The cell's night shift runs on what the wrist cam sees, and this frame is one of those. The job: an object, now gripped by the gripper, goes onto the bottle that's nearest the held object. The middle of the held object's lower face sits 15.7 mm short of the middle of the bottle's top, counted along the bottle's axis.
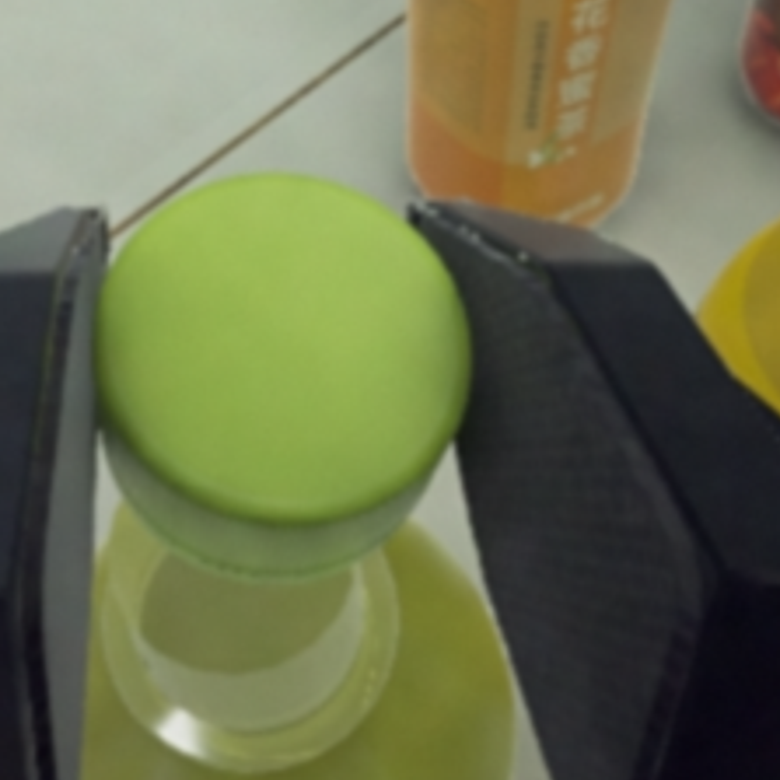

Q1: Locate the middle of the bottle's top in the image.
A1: (231, 542)
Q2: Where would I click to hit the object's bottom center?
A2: (265, 411)
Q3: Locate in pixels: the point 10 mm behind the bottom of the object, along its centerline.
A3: (273, 368)
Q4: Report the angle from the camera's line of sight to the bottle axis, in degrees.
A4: 24
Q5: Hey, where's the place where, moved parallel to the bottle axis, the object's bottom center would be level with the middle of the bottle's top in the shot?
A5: (280, 492)
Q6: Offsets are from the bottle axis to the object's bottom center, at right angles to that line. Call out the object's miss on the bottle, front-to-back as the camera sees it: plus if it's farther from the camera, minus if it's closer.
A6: +3.9 mm
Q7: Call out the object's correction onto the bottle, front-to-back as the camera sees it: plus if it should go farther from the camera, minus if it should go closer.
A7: -3.9 mm
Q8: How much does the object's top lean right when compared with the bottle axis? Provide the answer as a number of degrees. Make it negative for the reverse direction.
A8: +7
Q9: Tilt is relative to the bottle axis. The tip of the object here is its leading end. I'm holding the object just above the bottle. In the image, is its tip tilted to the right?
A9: No
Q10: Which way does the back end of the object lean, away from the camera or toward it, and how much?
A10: Toward the camera, 11 degrees.
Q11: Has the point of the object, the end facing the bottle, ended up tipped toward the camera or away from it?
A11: Away from it
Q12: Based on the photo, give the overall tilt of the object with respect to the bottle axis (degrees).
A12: 13
